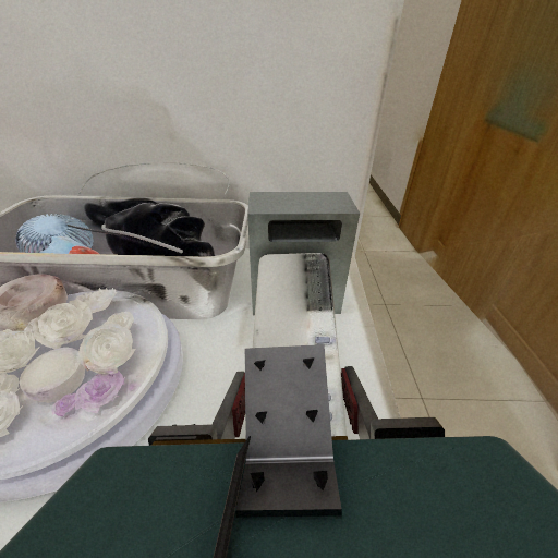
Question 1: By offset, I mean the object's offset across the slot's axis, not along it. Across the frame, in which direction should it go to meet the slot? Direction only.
right
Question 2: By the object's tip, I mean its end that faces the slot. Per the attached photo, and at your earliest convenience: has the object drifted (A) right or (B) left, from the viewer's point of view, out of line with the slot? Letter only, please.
B
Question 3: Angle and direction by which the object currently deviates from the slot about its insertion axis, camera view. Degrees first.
6° counterclockwise
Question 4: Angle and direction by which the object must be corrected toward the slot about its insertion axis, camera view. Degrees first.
6° clockwise
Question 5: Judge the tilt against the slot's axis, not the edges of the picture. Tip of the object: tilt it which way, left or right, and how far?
7° to the left
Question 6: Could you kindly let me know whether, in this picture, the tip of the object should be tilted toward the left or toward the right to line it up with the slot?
The tip should be tilted toward the left.
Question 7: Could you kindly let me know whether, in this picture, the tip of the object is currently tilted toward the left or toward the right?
The tip is tilted toward the right.
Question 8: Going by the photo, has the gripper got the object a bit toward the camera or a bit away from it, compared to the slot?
A bit away from the camera, 19.0 mm.
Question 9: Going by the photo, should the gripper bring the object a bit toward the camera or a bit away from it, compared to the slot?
A bit toward the camera, 19.0 mm.
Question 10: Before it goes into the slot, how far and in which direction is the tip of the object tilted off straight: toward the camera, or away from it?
20° toward the camera
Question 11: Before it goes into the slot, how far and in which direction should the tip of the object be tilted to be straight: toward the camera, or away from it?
20° away from the camera
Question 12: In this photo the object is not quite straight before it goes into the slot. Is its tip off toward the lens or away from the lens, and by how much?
Toward the lens, 20°
